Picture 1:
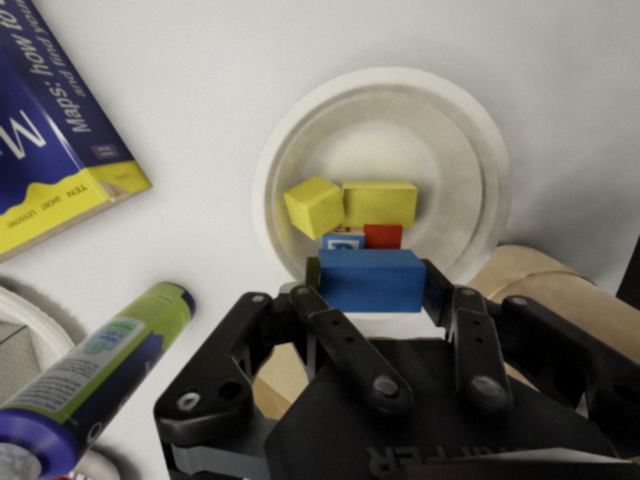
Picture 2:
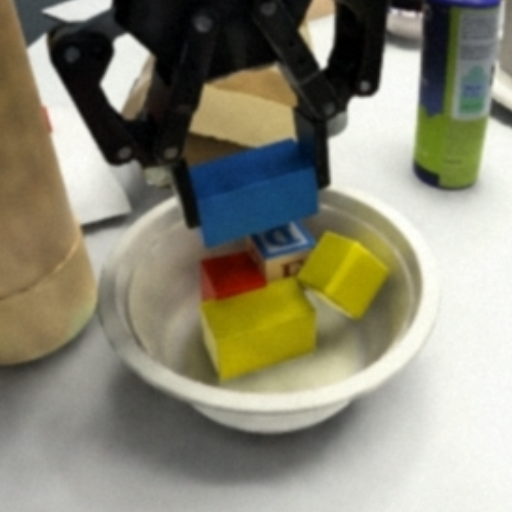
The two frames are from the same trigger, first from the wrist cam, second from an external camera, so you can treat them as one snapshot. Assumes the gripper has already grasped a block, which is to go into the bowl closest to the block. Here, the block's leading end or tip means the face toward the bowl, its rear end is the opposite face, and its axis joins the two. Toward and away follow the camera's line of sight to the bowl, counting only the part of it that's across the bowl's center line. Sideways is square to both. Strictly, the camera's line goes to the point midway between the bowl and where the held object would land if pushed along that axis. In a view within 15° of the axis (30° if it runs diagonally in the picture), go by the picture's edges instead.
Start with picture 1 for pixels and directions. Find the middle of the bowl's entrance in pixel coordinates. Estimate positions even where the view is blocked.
(377, 213)
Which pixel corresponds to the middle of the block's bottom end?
(363, 269)
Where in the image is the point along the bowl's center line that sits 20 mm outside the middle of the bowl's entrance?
(382, 222)
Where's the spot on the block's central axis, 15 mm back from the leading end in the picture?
(367, 279)
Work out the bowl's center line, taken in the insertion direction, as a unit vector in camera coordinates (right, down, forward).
[0.05, -0.35, 0.94]
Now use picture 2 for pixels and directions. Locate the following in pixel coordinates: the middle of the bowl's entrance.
(268, 268)
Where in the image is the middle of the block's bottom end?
(253, 214)
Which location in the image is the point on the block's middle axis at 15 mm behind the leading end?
(250, 190)
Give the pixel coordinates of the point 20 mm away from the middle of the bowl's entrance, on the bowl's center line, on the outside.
(266, 233)
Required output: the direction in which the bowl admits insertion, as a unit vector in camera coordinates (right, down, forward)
[0.19, 0.74, 0.65]
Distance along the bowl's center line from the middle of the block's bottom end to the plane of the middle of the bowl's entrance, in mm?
3.1 mm
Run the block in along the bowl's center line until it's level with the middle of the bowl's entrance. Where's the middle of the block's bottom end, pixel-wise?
(253, 219)
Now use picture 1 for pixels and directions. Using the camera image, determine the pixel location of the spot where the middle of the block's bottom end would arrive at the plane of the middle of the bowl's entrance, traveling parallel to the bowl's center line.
(362, 267)
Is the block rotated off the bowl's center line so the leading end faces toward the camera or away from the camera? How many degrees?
1° away
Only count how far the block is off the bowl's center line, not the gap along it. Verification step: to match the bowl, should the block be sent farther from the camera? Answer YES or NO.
NO
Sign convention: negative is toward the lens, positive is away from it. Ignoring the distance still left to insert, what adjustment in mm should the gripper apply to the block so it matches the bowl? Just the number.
-31.8
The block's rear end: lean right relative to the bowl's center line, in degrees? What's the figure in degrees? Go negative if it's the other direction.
4
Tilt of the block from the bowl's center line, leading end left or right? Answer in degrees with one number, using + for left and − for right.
4
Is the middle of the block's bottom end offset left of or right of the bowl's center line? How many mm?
18.9 mm left
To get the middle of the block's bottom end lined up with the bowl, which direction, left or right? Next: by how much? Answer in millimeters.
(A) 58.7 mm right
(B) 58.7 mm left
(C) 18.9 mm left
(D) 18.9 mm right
D
